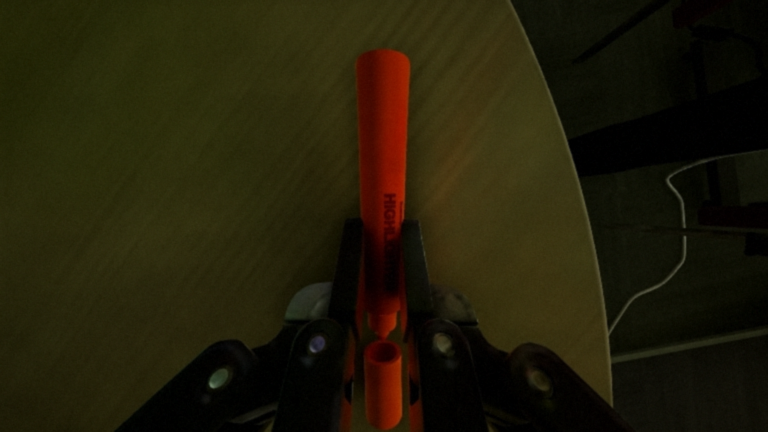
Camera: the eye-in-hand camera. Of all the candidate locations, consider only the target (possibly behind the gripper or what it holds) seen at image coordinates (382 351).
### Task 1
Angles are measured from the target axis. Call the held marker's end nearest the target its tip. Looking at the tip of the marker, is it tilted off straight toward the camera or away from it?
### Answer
Away
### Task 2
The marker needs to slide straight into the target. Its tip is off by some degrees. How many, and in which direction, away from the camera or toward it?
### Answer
7 degrees, away from the camera.
